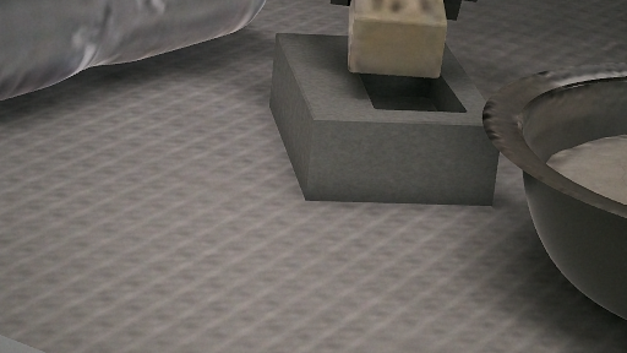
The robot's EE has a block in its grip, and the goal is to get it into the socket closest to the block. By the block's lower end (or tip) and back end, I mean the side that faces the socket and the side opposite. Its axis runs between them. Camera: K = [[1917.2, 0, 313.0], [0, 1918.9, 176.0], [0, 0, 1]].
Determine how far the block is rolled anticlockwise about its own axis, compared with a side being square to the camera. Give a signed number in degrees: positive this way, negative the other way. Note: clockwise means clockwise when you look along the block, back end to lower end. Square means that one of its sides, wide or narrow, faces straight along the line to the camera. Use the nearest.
6

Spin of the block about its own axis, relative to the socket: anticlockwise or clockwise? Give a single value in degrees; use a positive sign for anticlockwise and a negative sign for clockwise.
-7

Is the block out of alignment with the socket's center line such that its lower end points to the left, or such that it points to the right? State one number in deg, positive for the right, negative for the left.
-1

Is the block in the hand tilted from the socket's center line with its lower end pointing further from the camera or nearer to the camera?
Further

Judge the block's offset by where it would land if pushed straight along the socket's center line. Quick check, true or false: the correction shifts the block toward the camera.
True

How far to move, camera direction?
4.1 mm toward the camera.

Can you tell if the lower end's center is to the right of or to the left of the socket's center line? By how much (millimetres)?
Left, 6.1 mm
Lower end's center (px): [390, 37]
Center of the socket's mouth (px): [406, 85]
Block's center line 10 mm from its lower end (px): [394, 7]
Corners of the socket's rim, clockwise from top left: [348, 59], [435, 63], [468, 112], [374, 109]
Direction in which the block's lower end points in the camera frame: [-0.09, 0.82, 0.57]
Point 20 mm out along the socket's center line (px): [414, 18]
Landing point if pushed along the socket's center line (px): [385, 78]
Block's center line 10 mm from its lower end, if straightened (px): [394, 3]
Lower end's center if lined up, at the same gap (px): [411, 43]
